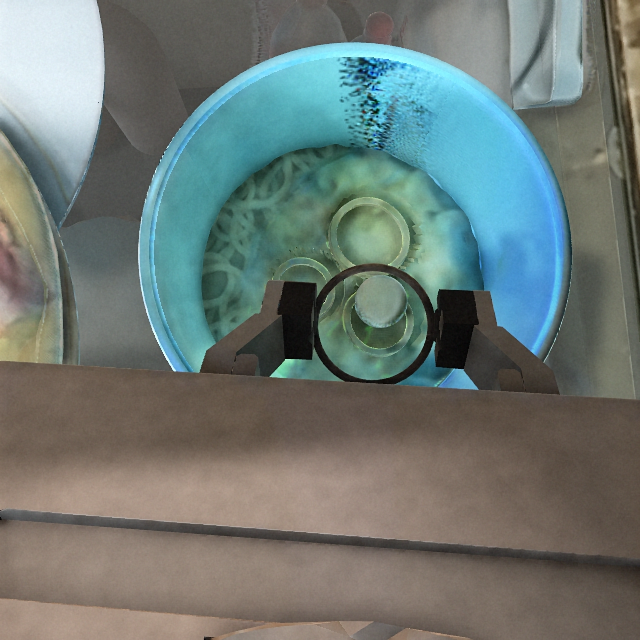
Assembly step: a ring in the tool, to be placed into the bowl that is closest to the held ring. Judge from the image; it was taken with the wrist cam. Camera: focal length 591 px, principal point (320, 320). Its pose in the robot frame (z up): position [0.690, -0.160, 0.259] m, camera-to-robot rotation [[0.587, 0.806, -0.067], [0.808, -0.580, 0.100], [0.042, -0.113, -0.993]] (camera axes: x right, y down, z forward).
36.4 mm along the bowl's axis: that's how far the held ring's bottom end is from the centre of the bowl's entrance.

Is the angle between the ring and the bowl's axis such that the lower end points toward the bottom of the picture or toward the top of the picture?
up
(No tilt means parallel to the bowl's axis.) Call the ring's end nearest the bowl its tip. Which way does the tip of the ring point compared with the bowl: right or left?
Right
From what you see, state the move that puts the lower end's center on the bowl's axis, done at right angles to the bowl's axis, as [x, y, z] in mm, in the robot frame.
[-27.6, 20.1, 0.0]
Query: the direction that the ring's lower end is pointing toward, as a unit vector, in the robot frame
[-0.06, 0.17, -0.98]
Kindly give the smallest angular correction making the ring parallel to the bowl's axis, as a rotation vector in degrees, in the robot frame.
[-10, -3, 0]
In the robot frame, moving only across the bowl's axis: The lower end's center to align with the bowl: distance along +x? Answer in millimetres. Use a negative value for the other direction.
-28
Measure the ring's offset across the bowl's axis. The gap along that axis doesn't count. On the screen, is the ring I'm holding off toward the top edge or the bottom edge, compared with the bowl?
bottom
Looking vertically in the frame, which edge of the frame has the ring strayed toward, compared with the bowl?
The bottom edge
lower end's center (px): (372, 325)
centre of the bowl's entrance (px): (358, 246)
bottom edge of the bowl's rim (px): (360, 456)
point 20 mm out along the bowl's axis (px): (365, 232)
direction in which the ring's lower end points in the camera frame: [0.07, -0.04, 1.00]
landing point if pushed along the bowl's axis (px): (359, 335)
